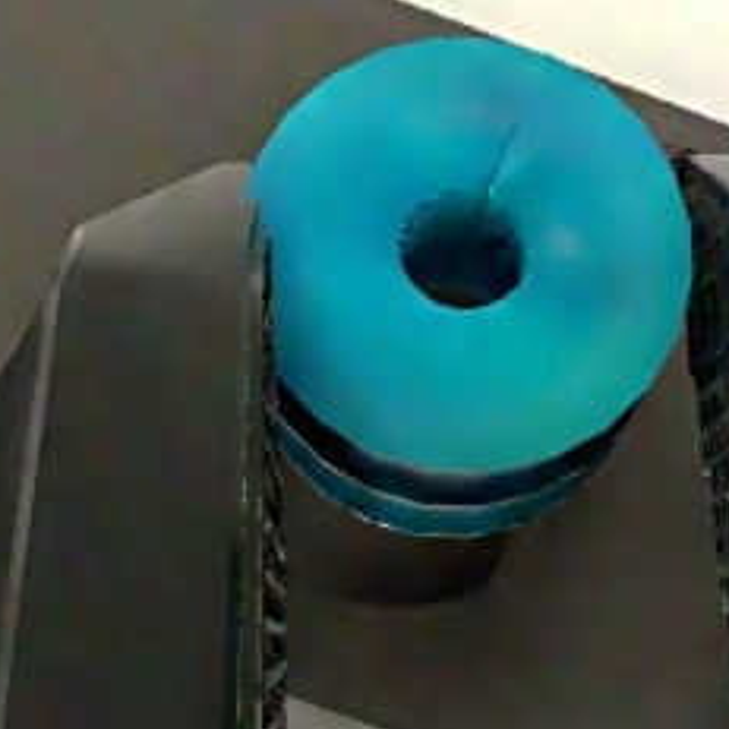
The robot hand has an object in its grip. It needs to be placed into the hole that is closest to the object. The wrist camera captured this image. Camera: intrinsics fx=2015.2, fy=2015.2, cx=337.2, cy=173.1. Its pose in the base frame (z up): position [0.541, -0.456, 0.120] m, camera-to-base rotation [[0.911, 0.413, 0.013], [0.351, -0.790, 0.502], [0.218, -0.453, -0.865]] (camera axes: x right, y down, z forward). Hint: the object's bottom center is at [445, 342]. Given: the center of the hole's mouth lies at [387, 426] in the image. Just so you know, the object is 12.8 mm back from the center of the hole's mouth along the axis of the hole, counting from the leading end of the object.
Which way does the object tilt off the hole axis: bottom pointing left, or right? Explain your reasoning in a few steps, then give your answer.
Bottom at [445, 342]
10 mm back along its center line: [456, 286]
If it were straight, that would be at [499, 263]
The difference has a component of 42.7 px left
At about 20.06 px/mm, that's 42.7 / 20.06 = 2.1 mm
Its top leans asin(2.1 / 10) = 12° that way, so its bottom points right
Answer: Right
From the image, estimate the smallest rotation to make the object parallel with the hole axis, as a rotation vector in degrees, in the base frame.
[-11, 9, 0]
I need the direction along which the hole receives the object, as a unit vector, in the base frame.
[0.00, 0.00, -1.00]
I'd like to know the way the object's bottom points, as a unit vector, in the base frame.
[0.15, 0.20, -0.97]
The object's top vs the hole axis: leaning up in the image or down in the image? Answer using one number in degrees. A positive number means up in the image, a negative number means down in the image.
-7
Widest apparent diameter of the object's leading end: 392 px
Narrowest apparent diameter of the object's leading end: 375 px
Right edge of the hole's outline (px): [562, 440]
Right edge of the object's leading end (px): [641, 348]
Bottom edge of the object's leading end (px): [449, 538]
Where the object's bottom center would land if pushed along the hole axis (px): [387, 426]
